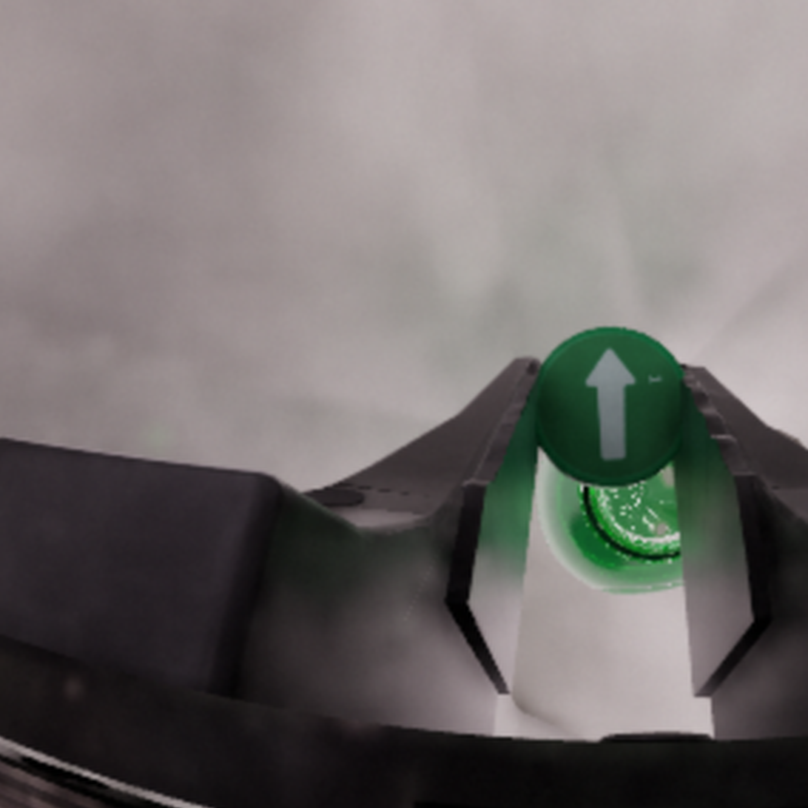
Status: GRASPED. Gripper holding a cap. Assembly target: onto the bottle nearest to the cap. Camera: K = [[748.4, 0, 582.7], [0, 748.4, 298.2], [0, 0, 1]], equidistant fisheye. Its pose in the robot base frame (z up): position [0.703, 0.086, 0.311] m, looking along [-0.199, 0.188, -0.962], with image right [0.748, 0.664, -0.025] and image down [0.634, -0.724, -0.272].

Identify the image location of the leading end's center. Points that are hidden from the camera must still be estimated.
[609, 412]
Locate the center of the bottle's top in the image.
[659, 486]
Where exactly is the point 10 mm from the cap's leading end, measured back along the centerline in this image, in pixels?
[610, 406]
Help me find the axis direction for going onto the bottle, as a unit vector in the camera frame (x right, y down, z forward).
[0.02, 0.27, 0.96]
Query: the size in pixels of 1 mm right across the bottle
5.1
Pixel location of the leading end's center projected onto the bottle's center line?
[660, 486]
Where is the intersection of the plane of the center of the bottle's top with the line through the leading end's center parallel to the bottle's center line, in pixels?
[609, 413]
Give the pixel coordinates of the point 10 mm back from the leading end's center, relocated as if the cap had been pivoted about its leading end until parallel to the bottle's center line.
[610, 406]
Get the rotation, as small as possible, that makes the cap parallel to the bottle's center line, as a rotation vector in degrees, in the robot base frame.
[0, -1, 0]
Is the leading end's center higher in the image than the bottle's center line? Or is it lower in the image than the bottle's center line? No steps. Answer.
Higher
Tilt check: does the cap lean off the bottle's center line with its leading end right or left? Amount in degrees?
Left, 1°
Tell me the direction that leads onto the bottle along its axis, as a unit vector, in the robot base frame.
[0.00, 0.00, -1.00]
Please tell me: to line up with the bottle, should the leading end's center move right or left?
Right
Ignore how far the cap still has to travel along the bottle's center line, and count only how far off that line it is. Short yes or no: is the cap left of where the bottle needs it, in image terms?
Yes
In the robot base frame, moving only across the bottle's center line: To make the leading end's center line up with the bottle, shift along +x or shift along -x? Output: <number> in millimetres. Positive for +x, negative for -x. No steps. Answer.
16.8
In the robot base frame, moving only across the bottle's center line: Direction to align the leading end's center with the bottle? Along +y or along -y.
-y
